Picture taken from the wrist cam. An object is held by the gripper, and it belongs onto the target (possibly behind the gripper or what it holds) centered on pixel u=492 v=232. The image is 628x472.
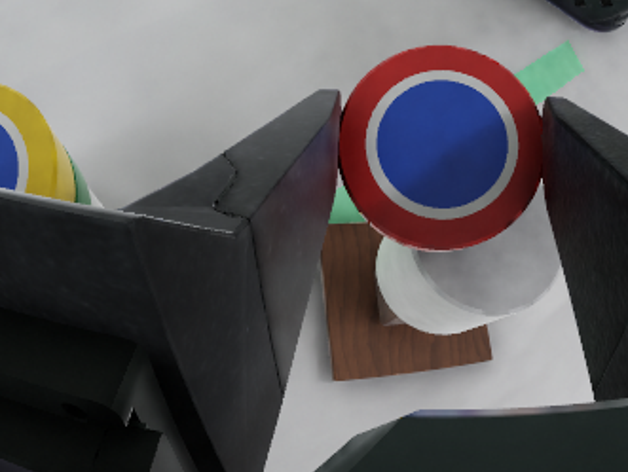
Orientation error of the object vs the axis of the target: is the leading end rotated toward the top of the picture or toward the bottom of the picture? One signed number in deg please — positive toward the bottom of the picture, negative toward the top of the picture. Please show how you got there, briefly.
Leading end at (437, 156)
10 mm back along its center line: (441, 146)
If it were straight, that would be at (451, 135)
The difference has a component of 10.0 px toward the bottom of the picture
At about 4.65 px/mm, that's 10.0 / 4.65 = 2.2 mm
Its tail end leans asin(2.2 / 10) = 13° that way, so its leading end points toward the top of the picture
=> -13

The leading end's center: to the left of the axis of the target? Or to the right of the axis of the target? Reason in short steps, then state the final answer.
Leading end at (437, 156), target at (492, 232)
Gap along the axis ≈ 15.8 mm
Pushed straight on, it lands at (418, 182)
Its miss has a component of 71.9 px to the left
Scale that way ≈ 4.08 px/mm
Offset = 71.9 / 4.08 = 17.6 mm
=> left

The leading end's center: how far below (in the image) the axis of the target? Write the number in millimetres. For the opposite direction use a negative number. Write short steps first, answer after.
Leading end at (437, 156), target at (492, 232)
Gap along the axis ≈ 15.8 mm
Pushed straight on, it lands at (418, 182)
Its miss has a component of 46.3 px toward the top of the picture
Scale that way ≈ 4.02 px/mm
Offset = 46.3 / 4.02 = 11.5 mm
=> -11.5

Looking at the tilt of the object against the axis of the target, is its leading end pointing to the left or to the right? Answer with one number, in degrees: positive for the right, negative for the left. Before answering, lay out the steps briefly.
Leading end at (437, 156)
10 mm back along its center line: (441, 146)
If it were straight, that would be at (451, 135)
The difference has a component of 9.8 px to the left
At about 4.95 px/mm, that's 9.8 / 4.95 = 2.0 mm
Its tail end leans asin(2.0 / 10) = 12° that way, so its leading end points to the right
=> 12

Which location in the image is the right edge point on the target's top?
(567, 233)
